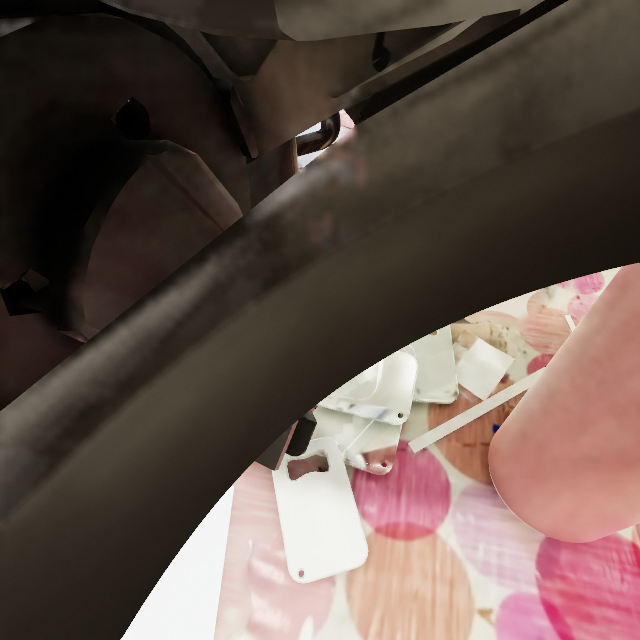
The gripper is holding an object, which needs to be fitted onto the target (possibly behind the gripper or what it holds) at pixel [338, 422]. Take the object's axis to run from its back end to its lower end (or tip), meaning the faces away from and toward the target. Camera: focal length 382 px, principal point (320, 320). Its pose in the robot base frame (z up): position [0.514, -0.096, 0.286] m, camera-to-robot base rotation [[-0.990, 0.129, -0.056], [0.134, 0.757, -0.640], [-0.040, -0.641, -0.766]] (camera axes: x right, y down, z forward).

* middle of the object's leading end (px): (353, 378)
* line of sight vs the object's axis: 10 degrees
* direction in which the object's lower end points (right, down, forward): [0.23, 0.24, 0.94]
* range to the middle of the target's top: 27.2 cm
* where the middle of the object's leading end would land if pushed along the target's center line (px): (353, 387)
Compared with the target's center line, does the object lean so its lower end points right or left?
right
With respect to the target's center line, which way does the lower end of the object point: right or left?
right
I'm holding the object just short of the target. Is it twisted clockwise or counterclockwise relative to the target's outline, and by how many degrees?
Counterclockwise, 2 degrees.
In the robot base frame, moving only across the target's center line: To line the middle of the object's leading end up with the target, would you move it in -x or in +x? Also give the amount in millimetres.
15.5 mm +x
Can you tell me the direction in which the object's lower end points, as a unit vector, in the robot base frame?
[-0.25, -0.39, -0.89]
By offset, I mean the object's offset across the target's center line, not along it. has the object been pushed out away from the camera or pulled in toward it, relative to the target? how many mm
pushed out away from the camera, 27.9 mm
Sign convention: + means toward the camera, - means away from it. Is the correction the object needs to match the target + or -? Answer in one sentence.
The correction is +.
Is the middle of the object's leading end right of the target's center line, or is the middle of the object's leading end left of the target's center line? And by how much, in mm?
10.1 mm right
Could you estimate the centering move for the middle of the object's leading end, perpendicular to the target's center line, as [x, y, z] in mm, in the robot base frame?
[15.5, 25.3, 0.0]
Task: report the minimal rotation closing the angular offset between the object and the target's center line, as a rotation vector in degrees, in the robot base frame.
[23, -15, 0]
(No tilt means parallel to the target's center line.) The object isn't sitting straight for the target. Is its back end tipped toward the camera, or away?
Toward
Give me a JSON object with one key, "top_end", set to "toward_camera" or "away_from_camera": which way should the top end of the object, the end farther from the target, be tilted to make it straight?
{"top_end": "away_from_camera"}
